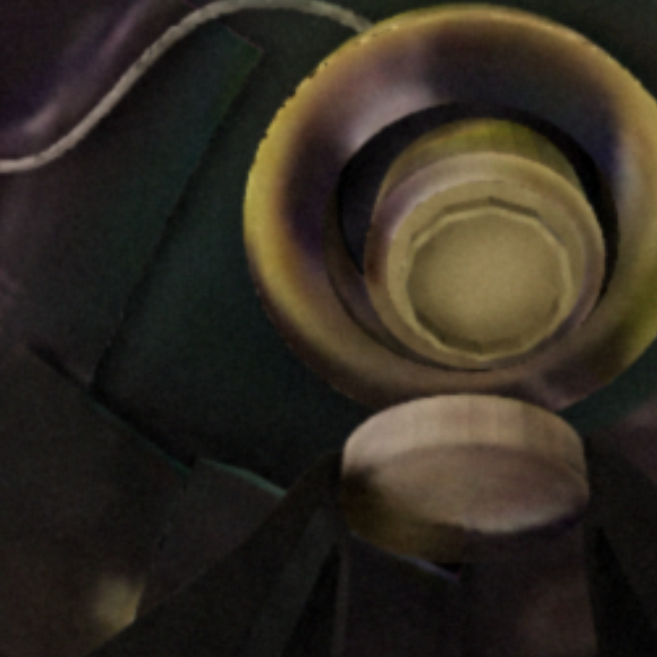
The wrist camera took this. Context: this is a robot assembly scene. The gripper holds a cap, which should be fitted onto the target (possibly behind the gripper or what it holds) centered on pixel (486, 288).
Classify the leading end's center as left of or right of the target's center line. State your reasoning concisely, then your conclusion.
Leading end at (463, 467), target at (486, 288)
Gap along the axis ≈ 34.8 mm
Pushed straight on, it lands at (461, 351)
Its miss has a component of 28.5 px left
Scale that way ≈ 5.0 px/mm
Offset = 28.5 / 5.0 = 5.7 mm
Answer: Left

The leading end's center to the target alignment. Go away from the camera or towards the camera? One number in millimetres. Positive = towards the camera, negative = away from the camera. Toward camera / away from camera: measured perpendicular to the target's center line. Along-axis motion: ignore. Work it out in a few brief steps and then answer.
Leading end at (463, 467), target at (486, 288)
Gap along the axis ≈ 34.8 mm
Pushed straight on, it lands at (461, 351)
Its miss has a component of 61.8 px away from the camera
Scale that way ≈ 4.27 px/mm
Offset = 61.8 / 4.27 = 14.5 mm
Answer: 14.5

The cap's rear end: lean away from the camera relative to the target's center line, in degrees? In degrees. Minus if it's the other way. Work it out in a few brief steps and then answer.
If it were straight, the cap would be seen about 43° from end-on
It's seen about 58° from end-on
Its rear end leans 58 - 43 = 15° away from the camera, so its leading end points towards the camera
Answer: 15
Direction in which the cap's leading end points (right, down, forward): [-0.02, -0.68, 0.74]
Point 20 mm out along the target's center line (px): (491, 344)
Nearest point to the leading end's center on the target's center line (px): (496, 397)
